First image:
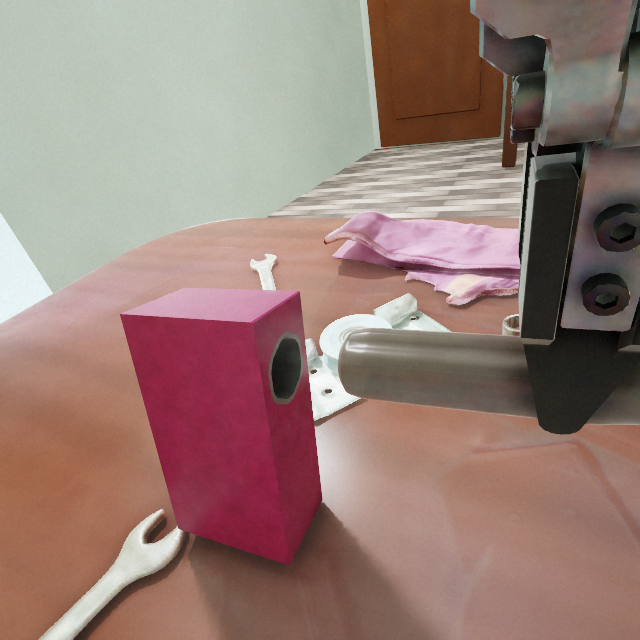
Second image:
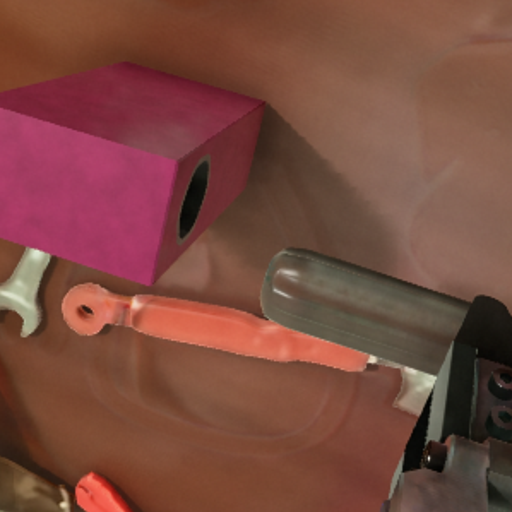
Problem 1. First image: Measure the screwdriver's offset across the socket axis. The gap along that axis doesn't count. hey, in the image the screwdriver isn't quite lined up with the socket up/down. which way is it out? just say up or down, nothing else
up
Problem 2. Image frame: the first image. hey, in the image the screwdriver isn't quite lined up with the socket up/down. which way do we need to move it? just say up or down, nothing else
down
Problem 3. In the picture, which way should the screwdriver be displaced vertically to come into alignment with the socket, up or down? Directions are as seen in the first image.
Down
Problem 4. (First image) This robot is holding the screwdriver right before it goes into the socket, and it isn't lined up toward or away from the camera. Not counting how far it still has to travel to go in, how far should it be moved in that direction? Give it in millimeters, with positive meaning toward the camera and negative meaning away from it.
-14 mm
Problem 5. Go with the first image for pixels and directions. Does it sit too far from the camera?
No.
